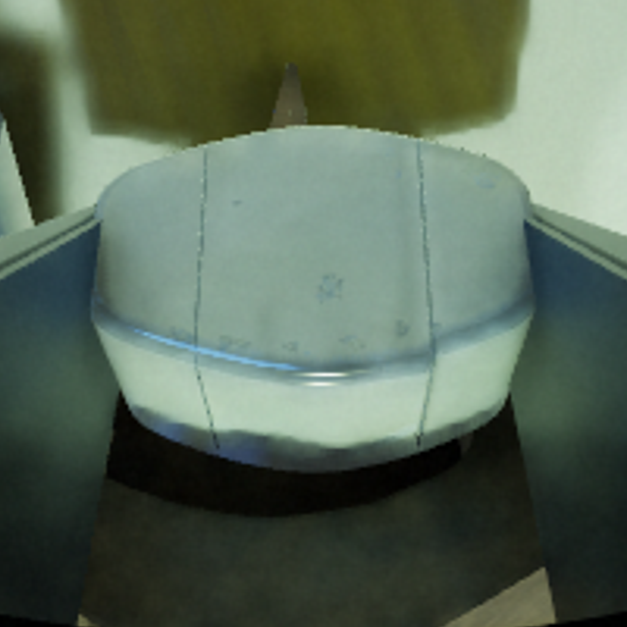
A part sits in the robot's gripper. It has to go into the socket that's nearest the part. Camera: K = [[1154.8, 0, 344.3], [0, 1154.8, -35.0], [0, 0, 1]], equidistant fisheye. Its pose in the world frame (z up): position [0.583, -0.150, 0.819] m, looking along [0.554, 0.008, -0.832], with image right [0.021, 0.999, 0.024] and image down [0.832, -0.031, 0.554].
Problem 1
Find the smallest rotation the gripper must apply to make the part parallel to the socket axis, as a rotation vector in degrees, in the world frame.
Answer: [0, -13, 1]

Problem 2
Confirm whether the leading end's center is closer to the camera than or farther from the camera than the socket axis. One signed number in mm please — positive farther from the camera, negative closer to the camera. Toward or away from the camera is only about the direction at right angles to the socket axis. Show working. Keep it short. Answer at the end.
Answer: Leading end at x=316, y=351, socket at x=274, y=402
Gap along the axis ≈ 5.0 mm
Pushed straight in, it lands at x=317, y=375
Its miss has a component of 23.3 px farther from the camera
Scale that way ≈ 6.66 px/mm
Offset = 23.3 / 6.66 = 3.5 mm
So: 3.5

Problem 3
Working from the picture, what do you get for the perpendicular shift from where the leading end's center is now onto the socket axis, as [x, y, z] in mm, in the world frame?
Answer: [0.0, -5.2, 3.9]

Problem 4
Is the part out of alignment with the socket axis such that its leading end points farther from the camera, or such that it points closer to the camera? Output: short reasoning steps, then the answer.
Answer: If it were straight, the part would be seen about 37° from end-on
It's seen about 24° from end-on
Its rear end leans 37 - 24 = 13° closer to the camera, so its leading end points farther from the camera
So: farther

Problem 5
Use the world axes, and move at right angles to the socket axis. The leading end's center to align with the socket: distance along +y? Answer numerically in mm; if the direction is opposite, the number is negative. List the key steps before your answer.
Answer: Move right ≈ -5.5 mm, along [0.00, 1.00, -0.08]
Move farther from the camera ≈ -3.5 mm, along [0.00, -0.08, -1.00]
y: -5.5 × 1.0 + -3.5 × -0.08 = -5.2 mm
So: -5.2

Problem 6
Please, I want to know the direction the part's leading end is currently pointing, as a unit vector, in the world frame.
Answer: [0.97, -0.02, -0.22]

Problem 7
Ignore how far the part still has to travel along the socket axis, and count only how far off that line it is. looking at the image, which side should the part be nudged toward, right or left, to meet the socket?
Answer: left
